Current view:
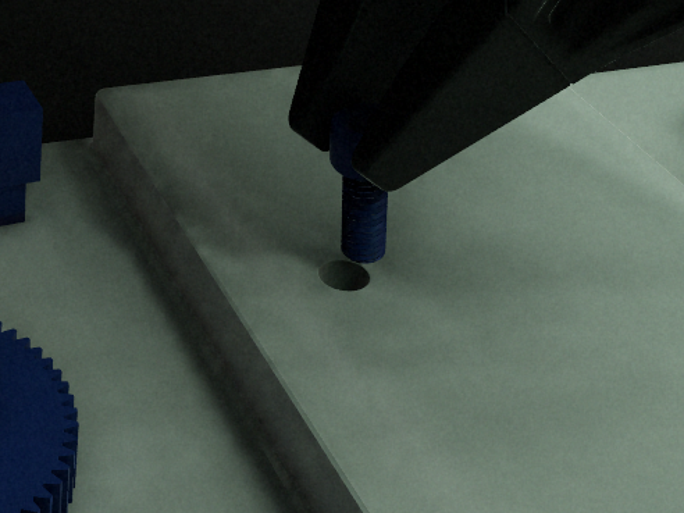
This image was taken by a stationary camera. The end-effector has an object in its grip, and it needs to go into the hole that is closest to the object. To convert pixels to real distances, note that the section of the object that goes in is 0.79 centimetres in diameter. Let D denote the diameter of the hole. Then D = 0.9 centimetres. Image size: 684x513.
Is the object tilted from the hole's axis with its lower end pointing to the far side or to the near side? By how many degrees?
6° to the far side
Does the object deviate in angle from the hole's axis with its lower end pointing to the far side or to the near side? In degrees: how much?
6° to the far side
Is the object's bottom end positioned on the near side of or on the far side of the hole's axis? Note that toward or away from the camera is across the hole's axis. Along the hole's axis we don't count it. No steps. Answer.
Far side
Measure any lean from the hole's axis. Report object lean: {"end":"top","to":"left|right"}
{"end":"top","to":"left"}
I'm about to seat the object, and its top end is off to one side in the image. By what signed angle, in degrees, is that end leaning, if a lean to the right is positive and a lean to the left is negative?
-6°
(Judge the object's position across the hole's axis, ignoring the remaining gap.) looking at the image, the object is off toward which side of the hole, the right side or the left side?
the right side
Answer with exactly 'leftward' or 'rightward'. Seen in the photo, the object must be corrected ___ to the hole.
leftward
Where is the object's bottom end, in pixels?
(363, 250)
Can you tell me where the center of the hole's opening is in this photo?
(344, 274)
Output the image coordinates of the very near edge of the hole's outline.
(341, 289)
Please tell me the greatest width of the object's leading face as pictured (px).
45
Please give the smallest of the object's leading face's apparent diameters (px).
29
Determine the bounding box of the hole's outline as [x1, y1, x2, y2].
[319, 260, 369, 290]
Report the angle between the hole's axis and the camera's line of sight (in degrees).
55
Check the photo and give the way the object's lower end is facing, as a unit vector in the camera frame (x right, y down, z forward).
[0.03, 0.84, 0.55]
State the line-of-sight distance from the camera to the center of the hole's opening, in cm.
27.2 cm
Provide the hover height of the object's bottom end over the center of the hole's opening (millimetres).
5.1
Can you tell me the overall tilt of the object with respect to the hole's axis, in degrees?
8
